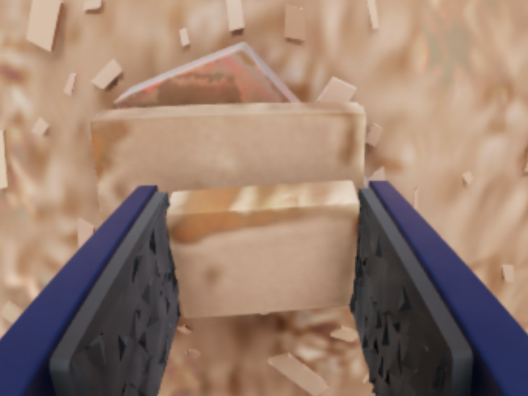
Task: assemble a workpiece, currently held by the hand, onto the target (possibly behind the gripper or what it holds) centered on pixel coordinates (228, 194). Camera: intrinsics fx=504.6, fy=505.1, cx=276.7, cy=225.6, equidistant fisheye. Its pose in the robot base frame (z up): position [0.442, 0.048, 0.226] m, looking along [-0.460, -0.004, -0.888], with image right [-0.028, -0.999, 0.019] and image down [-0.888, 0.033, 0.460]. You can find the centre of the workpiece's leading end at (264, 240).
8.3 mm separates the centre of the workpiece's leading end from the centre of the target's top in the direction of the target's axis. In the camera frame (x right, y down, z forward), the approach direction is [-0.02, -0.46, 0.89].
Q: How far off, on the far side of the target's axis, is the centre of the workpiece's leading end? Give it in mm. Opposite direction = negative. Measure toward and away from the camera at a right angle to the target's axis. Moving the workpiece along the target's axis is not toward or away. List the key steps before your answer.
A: Leading end at (264, 240), target at (228, 194)
Gap along the axis ≈ 8.3 mm
Pushed straight on, it lands at (264, 220)
Its miss has a component of 23.7 px away from the camera
Scale that way ≈ 4.48 px/mm
Offset = 23.7 / 4.48 = 5.3 mm
=> 5.3

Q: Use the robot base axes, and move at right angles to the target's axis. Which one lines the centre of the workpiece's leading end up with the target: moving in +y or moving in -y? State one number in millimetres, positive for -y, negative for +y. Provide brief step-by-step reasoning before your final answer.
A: Move right ≈ -7.8 mm, along [-0.13, -0.99, 0.00]
Move away from the camera ≈ -5.3 mm, along [-0.99, 0.13, 0.00]
y: -7.8 × -0.99 + -5.3 × 0.13 = 7.0 mm
=> -7.0

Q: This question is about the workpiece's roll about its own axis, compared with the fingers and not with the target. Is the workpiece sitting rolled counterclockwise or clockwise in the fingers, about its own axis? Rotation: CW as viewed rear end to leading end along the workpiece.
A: counterclockwise

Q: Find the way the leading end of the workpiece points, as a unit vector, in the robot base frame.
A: [0.09, 0.00, -1.00]

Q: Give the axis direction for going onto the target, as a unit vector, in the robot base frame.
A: [0.00, 0.00, -1.00]
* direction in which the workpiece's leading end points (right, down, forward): [-0.02, -0.53, 0.85]
